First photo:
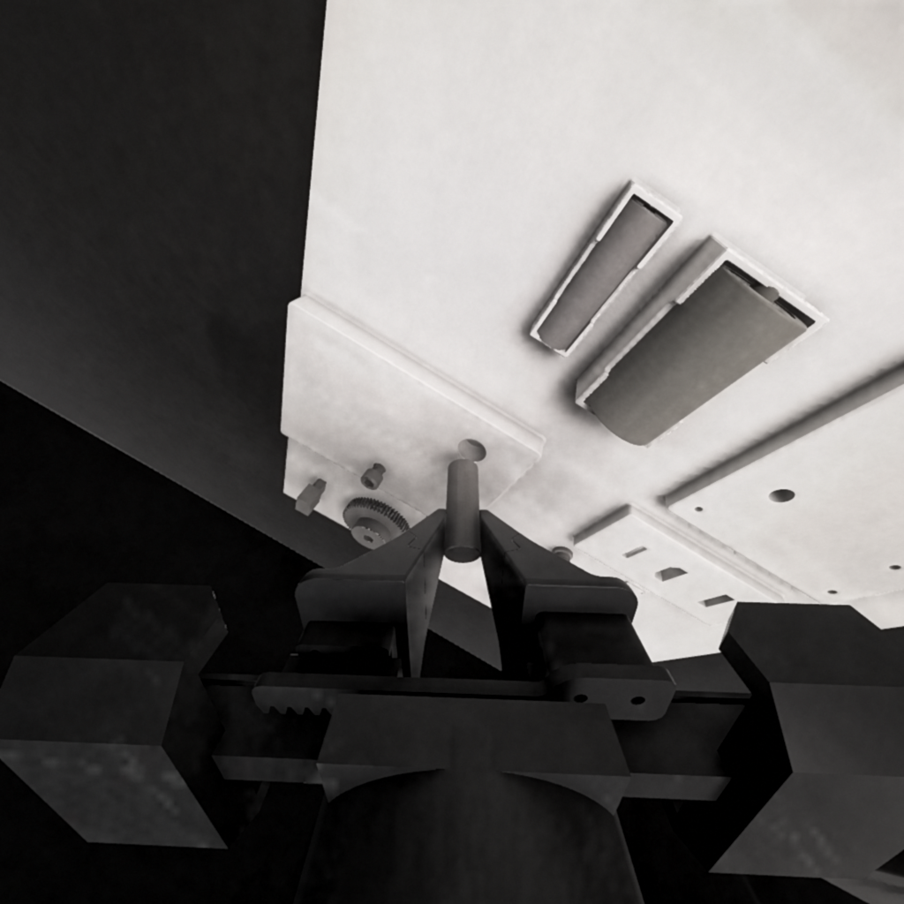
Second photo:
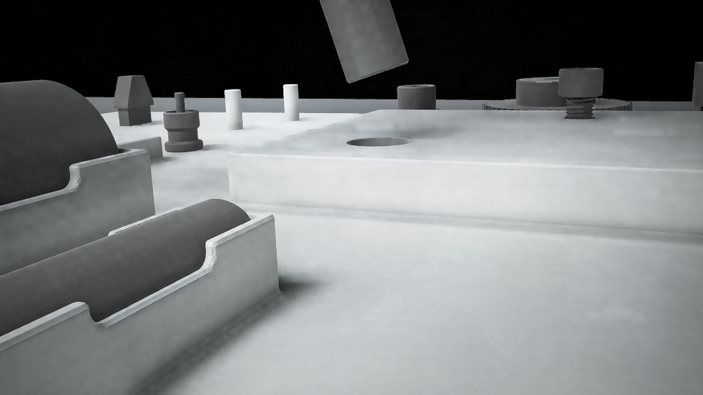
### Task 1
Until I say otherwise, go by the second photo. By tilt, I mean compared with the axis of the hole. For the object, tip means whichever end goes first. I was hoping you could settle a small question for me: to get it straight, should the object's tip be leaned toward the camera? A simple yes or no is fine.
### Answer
No

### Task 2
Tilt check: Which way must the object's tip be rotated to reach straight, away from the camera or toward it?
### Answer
The tip must be rotated 3° away from the camera.

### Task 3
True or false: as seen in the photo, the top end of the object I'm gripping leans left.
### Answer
True

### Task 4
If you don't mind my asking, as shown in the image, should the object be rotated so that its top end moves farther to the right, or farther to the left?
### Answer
Its top end should move 17° farther to the right.

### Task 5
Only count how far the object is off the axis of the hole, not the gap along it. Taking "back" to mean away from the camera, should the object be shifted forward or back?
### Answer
back

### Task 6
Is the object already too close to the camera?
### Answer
Yes
